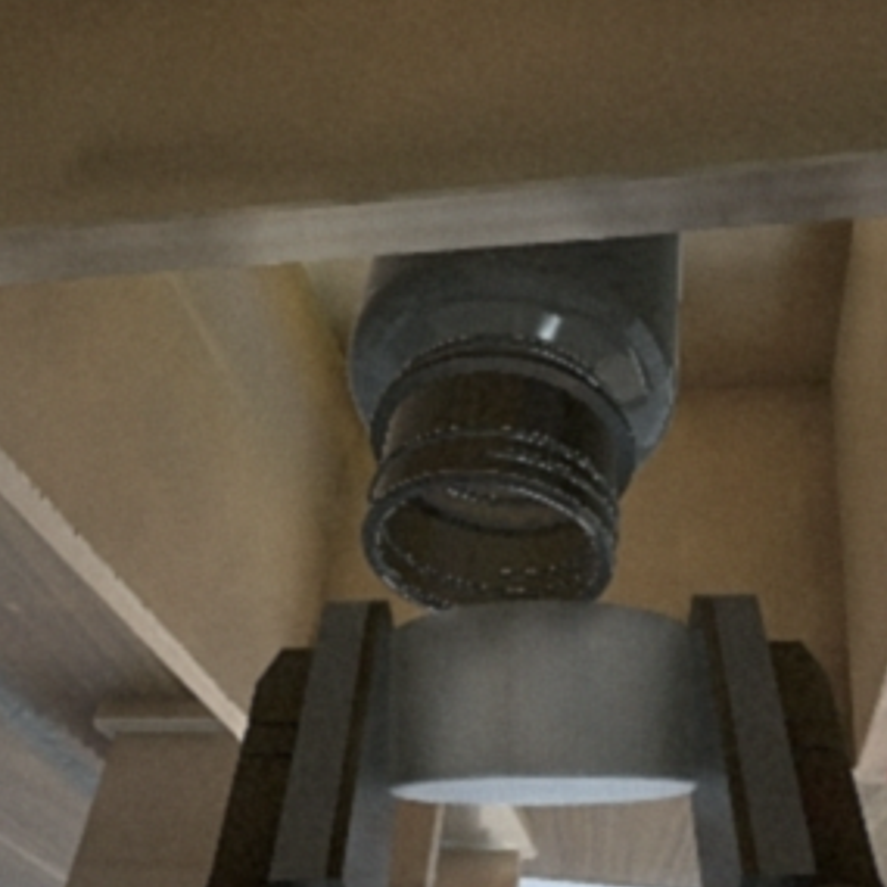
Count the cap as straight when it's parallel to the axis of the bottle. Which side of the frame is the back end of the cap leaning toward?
Right
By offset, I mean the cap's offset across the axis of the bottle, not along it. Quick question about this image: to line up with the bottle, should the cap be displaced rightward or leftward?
It should be displaced leftward.
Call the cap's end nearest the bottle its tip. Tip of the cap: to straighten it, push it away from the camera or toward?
Away
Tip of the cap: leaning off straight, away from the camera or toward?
Toward
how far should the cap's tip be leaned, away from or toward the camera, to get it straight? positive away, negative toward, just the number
+16°
